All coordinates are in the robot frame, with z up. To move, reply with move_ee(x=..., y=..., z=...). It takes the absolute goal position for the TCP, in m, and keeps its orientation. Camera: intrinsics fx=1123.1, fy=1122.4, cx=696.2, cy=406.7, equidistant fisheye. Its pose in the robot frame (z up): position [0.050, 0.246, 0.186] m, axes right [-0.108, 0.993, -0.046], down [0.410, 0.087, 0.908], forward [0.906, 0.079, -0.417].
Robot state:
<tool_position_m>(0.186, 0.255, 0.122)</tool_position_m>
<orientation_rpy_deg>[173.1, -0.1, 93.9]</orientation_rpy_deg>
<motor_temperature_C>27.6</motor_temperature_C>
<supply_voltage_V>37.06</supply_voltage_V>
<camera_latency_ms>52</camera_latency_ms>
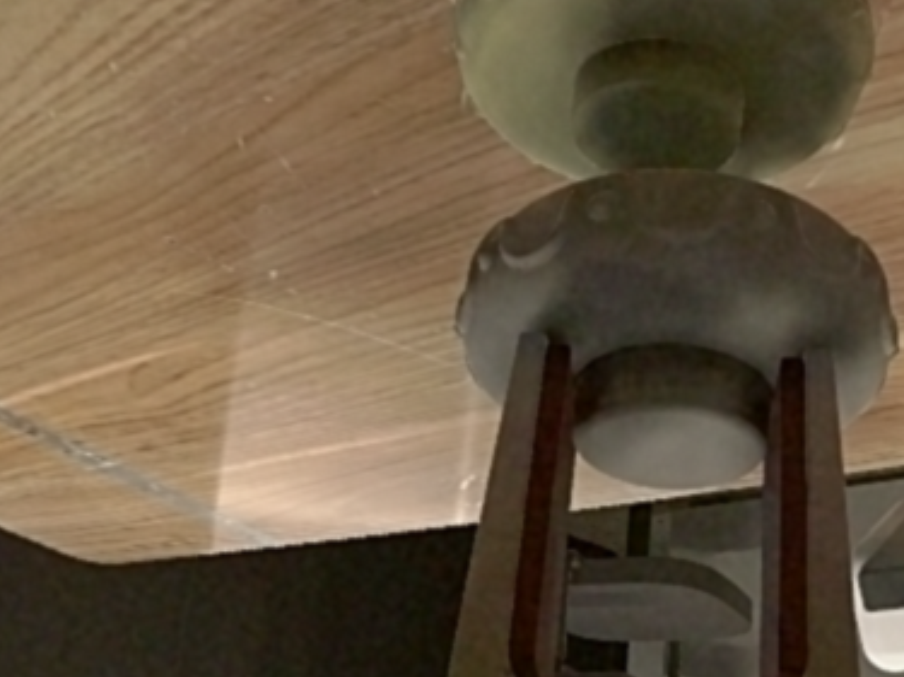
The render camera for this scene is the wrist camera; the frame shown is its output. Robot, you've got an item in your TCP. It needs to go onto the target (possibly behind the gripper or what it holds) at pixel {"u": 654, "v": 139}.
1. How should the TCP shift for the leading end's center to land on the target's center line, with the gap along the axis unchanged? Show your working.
Now at (0.186, 0.255, 0.122)
Move by (-0.004, -0.005, 0.000)
x: 0.186 - 0.004 = 0.182
y: 0.255 - 0.005 = 0.250
z: 0.122 + 0.000 = 0.122
Answer: move_ee(x=0.182, y=0.250, z=0.122)
